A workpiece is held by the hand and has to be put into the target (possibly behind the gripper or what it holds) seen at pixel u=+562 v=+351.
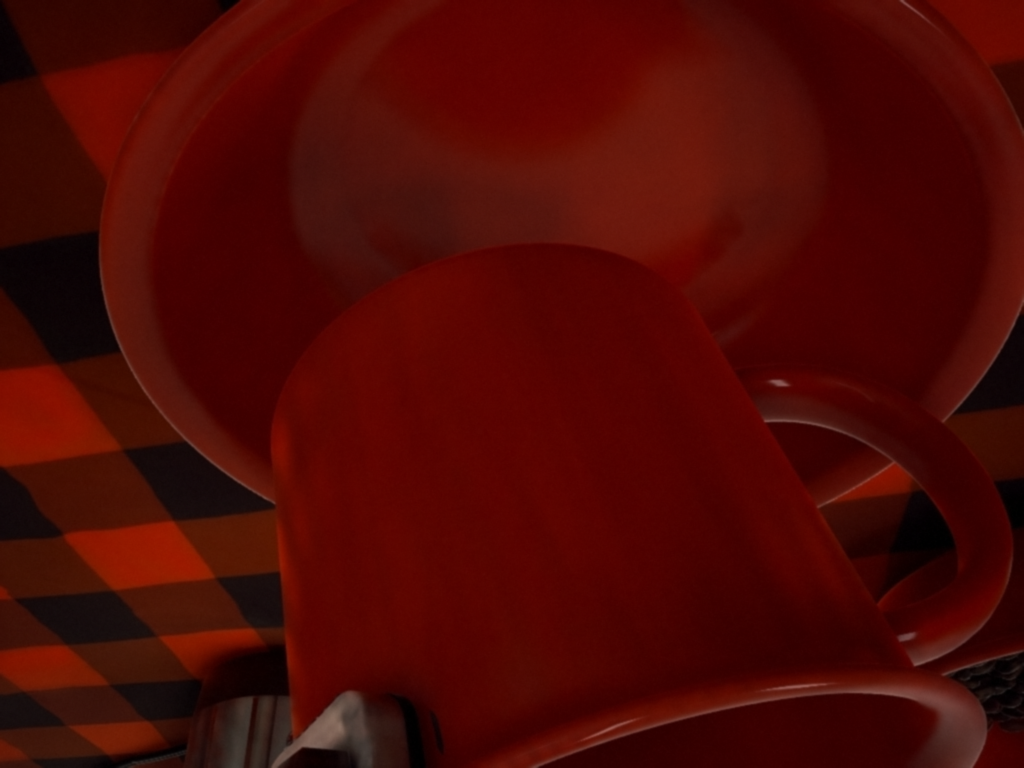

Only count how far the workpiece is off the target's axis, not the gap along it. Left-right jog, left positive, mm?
-12.5 mm

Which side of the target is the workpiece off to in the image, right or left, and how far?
Left, 12.5 mm

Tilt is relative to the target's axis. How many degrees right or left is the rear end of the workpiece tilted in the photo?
13.9° right.

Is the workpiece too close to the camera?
No.

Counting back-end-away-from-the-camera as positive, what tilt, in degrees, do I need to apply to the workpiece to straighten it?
3.2 degrees
